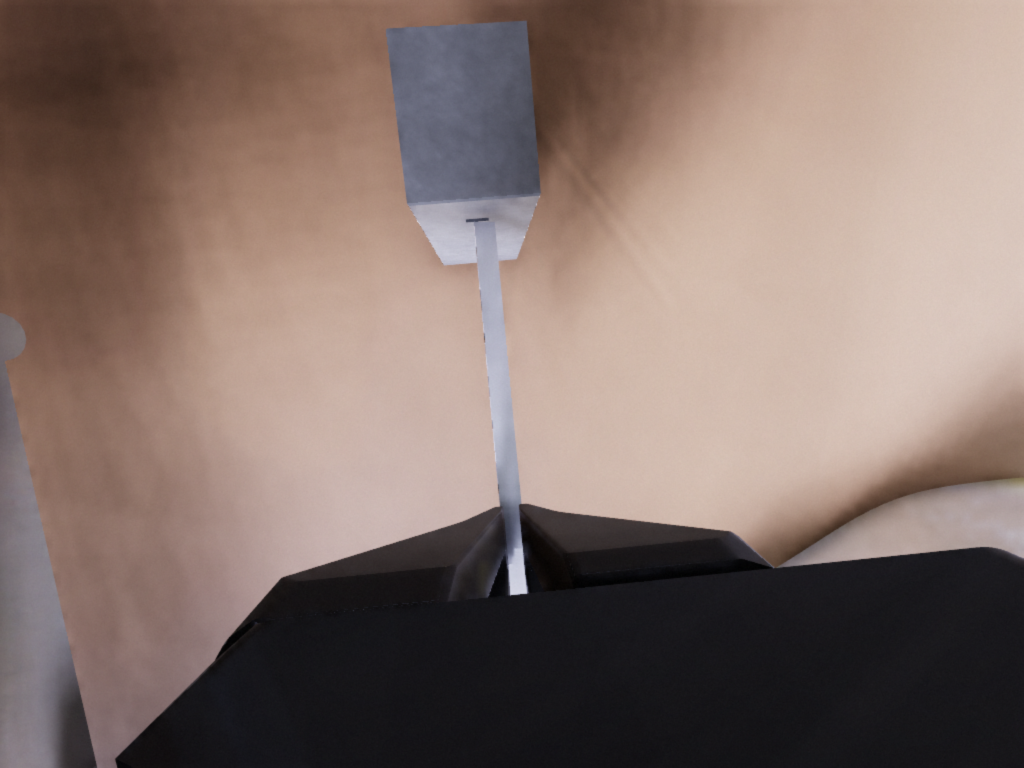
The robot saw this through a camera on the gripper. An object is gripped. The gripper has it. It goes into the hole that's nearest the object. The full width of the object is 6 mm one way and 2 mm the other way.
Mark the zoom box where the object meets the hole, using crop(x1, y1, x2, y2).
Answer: crop(410, 180, 560, 330)
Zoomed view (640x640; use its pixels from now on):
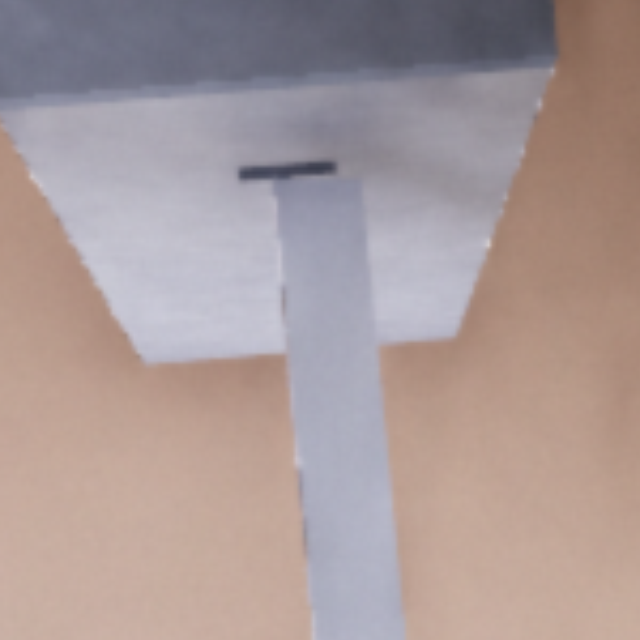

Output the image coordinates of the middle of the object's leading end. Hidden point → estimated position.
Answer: x=316, y=185

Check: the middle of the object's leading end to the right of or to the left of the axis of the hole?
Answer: Right

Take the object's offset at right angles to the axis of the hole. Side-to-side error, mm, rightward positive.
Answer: 2 mm

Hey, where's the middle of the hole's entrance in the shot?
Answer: x=287, y=170

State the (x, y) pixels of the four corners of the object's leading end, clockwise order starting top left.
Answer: x=273, y=179, x=361, y=177, x=358, y=191, x=271, y=192

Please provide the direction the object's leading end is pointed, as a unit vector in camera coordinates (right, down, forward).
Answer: [-0.10, -0.99, 0.05]

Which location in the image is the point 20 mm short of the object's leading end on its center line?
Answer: x=343, y=472

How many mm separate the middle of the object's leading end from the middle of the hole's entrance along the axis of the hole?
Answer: 3 mm

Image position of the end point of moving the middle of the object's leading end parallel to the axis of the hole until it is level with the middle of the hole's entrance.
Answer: x=311, y=133

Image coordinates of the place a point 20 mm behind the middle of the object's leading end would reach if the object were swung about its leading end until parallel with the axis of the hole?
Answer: x=346, y=482

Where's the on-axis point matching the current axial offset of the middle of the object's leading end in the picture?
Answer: x=292, y=218

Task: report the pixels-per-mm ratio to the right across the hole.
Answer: 13.8

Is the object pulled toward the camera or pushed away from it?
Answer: pulled

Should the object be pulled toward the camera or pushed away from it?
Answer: pushed

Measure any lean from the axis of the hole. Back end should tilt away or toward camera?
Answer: away

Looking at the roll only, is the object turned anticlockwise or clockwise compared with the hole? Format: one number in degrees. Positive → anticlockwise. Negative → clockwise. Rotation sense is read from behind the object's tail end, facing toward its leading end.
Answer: -6
